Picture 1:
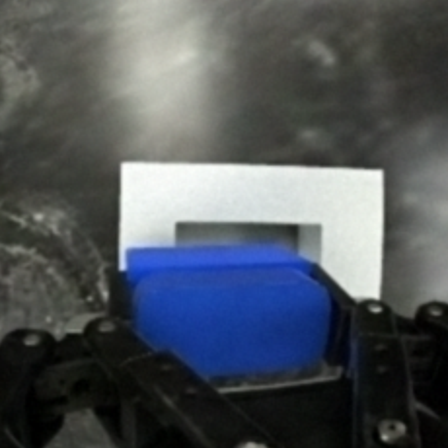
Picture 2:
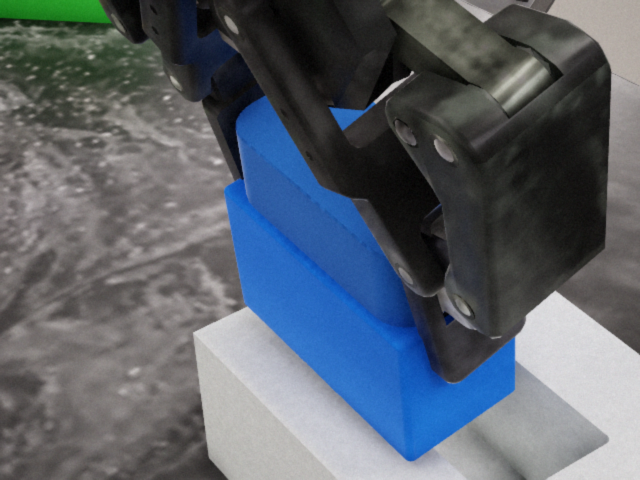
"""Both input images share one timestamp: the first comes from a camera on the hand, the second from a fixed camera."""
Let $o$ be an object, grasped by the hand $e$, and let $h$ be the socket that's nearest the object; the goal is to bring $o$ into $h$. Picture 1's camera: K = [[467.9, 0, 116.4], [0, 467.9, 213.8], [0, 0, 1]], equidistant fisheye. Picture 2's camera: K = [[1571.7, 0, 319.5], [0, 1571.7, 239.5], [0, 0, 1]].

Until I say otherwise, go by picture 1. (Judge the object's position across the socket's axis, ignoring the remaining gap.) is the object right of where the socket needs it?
no
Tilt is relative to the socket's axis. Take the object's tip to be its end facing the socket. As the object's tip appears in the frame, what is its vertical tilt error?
Tip tilted up
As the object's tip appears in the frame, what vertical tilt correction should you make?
Tip tilted down
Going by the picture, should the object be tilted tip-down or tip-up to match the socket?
tip-down
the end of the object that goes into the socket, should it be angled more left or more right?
right
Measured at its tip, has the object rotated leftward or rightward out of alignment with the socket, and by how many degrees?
Leftward, 5°
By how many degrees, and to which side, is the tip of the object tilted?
5° to the left
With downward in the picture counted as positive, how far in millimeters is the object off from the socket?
+9 mm
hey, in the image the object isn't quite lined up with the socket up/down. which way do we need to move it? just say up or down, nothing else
up
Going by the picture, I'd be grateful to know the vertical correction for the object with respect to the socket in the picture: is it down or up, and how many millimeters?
Up, 9 mm
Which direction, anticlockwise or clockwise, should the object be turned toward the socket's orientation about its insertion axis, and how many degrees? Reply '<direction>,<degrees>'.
clockwise,2
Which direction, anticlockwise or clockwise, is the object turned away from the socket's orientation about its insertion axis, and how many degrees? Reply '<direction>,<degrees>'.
anticlockwise,2
